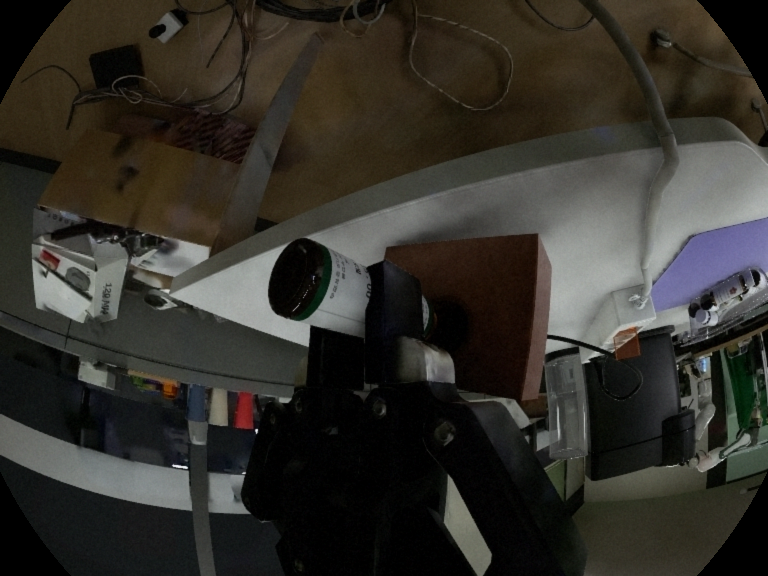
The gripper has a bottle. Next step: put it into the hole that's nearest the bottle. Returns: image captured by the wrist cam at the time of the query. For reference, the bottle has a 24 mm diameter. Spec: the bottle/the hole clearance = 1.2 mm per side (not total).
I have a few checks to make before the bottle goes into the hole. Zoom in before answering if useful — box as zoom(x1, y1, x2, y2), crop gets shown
zoom(270, 150, 520, 400)
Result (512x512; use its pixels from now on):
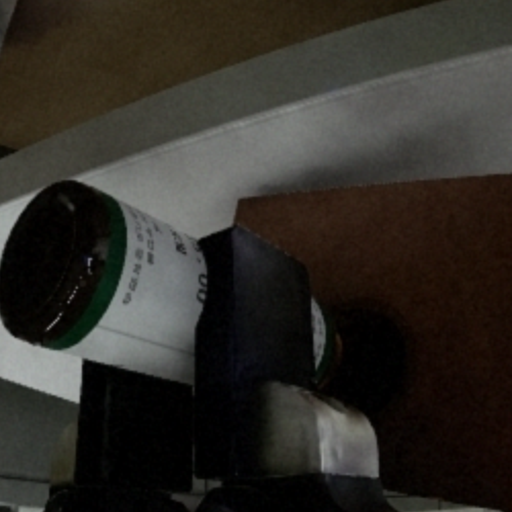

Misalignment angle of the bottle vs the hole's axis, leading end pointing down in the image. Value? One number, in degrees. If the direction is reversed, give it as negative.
-2

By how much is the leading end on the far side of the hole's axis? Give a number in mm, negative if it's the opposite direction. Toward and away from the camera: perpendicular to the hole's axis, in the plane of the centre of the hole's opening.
4.6

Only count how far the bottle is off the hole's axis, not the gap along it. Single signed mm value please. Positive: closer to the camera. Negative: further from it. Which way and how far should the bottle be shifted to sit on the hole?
4.6
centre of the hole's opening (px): (353, 363)
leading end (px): (310, 355)
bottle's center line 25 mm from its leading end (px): (240, 330)
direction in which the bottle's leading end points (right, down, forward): [0.63, 0.28, 0.72]
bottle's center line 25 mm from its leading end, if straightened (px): (240, 326)
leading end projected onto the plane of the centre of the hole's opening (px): (334, 365)
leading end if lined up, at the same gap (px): (330, 353)
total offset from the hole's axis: 5.0 mm
